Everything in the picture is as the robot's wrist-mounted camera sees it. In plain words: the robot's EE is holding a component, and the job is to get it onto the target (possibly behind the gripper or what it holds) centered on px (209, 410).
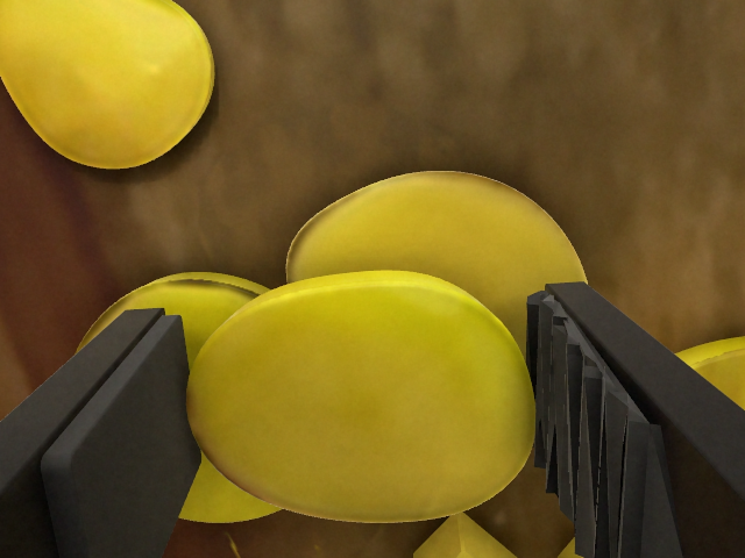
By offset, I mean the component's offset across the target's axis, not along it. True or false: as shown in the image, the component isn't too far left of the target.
True
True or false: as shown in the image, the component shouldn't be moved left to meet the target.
False
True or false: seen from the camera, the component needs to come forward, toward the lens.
False
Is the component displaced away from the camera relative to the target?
No
